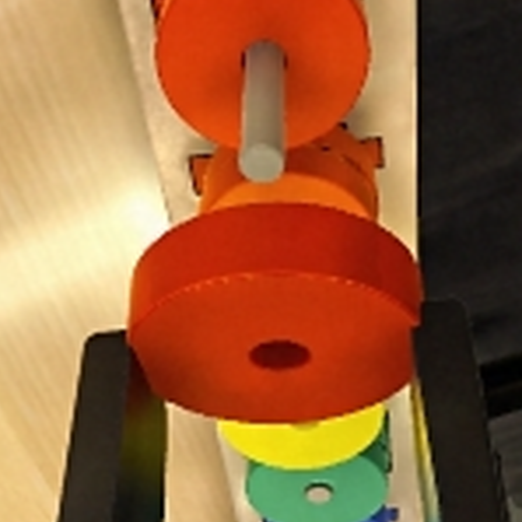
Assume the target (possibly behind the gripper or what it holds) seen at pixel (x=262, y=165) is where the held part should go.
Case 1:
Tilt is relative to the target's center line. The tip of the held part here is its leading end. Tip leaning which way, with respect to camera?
Toward the camera.

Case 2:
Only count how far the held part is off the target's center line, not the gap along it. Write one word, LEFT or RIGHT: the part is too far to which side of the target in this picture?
RIGHT
